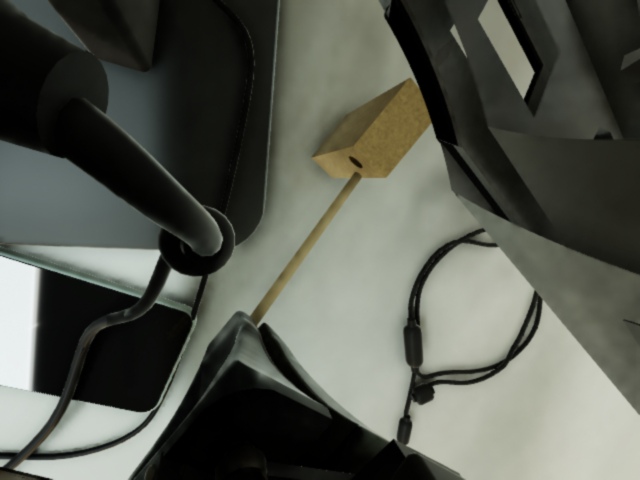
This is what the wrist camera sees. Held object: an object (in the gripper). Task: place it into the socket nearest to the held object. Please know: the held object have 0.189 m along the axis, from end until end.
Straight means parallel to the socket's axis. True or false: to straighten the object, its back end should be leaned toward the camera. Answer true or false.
false
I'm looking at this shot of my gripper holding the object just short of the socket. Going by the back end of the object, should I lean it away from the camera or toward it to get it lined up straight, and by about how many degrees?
Away from the camera, 10.2°
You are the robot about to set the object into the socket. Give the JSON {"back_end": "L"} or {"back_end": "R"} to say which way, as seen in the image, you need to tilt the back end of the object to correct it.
{"back_end": "L"}
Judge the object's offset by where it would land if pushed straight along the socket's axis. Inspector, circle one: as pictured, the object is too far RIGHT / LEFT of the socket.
Right
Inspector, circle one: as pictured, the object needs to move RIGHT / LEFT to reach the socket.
Left
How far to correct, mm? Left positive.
5 mm
